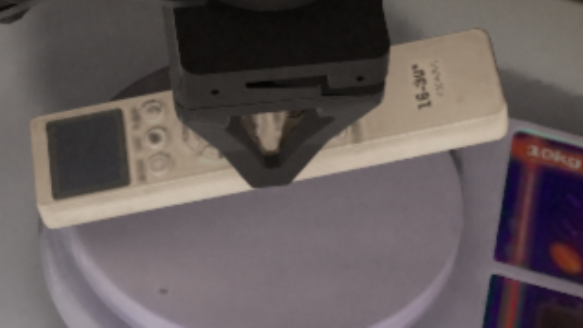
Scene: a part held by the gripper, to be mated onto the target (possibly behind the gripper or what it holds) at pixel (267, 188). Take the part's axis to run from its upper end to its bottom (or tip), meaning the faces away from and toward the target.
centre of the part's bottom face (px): (272, 144)
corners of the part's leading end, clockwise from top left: (43, 147), (486, 58), (507, 140), (51, 232)
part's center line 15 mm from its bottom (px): (266, 119)
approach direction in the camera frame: [-0.09, 0.71, 0.70]
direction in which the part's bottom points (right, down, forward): [0.11, 0.60, 0.79]
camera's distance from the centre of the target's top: 80.9 cm
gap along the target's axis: 25 mm
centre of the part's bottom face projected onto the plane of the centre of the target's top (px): (267, 191)
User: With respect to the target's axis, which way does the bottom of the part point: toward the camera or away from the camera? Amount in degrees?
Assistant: away, 9.0°
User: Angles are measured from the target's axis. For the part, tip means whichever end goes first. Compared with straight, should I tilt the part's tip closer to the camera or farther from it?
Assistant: Closer to the camera.
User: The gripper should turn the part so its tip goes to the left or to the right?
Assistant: So the tip goes to the left.
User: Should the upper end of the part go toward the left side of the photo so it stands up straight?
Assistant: No
